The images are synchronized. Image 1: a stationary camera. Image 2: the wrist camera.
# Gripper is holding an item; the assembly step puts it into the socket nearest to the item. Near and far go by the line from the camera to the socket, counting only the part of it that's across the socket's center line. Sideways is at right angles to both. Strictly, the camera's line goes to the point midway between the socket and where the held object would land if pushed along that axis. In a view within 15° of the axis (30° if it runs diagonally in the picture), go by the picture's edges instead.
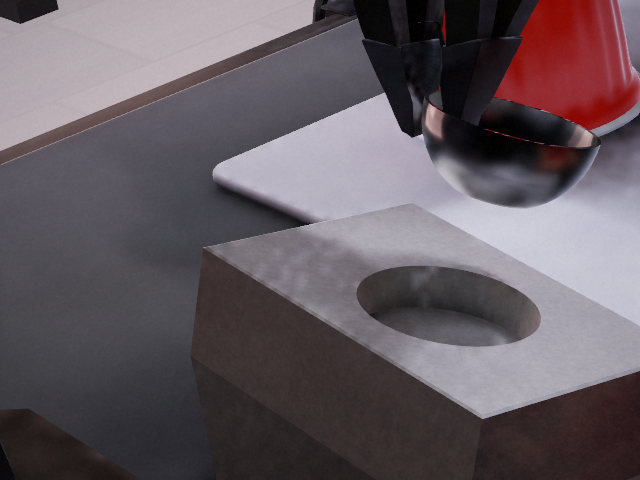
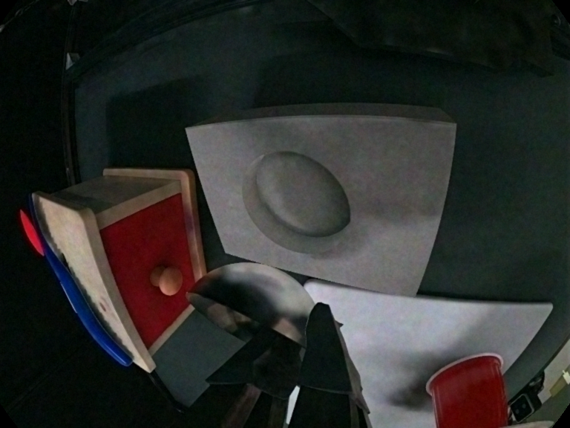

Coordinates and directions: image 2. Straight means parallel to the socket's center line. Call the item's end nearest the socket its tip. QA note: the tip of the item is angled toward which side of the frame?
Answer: Left
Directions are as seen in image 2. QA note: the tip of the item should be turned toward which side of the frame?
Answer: Right
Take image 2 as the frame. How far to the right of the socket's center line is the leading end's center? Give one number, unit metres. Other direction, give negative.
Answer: 0.0126
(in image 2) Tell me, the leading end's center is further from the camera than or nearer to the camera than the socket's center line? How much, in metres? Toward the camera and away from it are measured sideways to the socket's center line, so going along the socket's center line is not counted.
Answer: 0.0101 m further
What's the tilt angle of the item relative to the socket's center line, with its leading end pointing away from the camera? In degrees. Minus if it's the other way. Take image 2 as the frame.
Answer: -8
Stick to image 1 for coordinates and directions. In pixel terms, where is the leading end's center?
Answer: (491, 193)
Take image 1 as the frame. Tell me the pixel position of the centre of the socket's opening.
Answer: (448, 304)
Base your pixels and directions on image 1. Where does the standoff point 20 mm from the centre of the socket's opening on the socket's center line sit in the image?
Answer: (459, 239)
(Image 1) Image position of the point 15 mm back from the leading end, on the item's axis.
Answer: (505, 143)
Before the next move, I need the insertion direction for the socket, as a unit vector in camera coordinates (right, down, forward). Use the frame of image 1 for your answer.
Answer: [-0.13, 0.91, 0.39]
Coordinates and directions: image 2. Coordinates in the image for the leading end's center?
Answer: (275, 283)
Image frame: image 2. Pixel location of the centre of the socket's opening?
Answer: (291, 208)
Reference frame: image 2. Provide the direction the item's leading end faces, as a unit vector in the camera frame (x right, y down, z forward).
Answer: [0.39, -0.67, 0.63]
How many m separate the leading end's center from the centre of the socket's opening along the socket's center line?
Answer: 0.0295 m
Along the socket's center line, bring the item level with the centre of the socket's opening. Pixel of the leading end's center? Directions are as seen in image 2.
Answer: (304, 237)
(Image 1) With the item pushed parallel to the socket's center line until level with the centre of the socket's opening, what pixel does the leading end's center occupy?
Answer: (475, 288)
